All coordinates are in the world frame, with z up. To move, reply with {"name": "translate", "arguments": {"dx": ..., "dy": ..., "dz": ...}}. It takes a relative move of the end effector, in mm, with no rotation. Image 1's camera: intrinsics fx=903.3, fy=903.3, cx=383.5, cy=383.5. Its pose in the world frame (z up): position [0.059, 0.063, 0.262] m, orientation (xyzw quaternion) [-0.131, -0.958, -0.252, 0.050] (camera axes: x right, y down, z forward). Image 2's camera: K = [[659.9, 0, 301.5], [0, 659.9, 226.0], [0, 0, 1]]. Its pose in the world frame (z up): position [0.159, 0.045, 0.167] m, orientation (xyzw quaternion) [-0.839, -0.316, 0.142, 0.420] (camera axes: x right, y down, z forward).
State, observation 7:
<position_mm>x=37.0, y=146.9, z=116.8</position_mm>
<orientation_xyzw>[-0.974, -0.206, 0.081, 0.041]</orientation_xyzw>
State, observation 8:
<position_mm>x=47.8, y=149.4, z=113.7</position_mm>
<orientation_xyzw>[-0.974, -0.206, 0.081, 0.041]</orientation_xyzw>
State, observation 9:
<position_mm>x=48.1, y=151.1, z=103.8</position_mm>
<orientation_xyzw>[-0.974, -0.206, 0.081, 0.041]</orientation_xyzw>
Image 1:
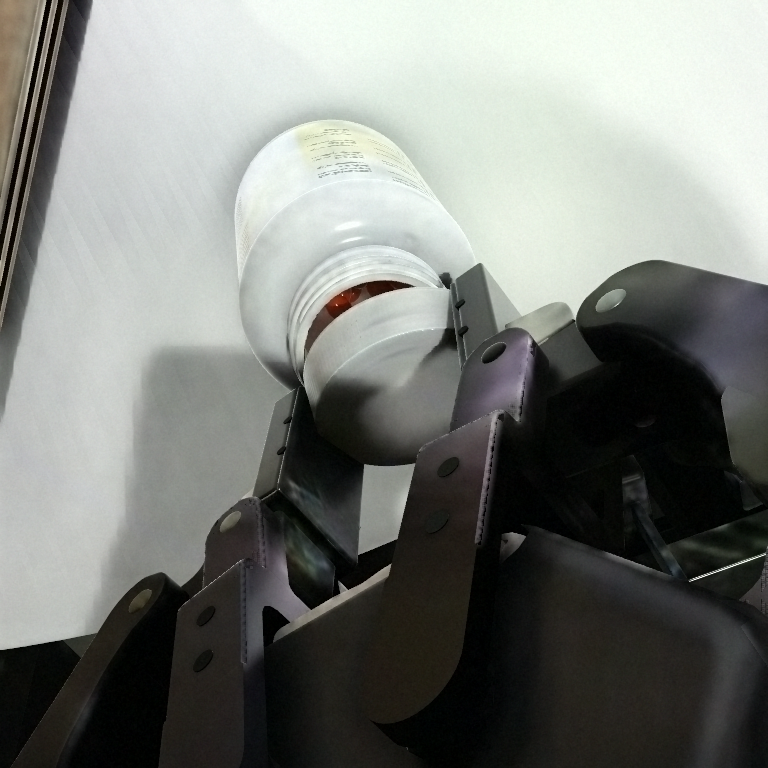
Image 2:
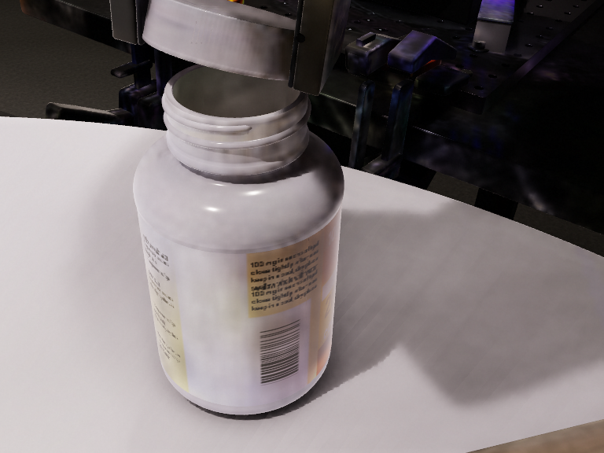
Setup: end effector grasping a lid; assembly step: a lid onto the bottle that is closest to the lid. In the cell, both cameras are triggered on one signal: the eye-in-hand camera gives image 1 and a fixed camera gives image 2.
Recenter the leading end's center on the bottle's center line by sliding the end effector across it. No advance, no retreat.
{"name": "translate", "arguments": {"dx": 3.4, "dy": -0.1, "dz": 0.0}}
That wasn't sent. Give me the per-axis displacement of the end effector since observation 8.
x=0.3, y=1.7, z=-9.9
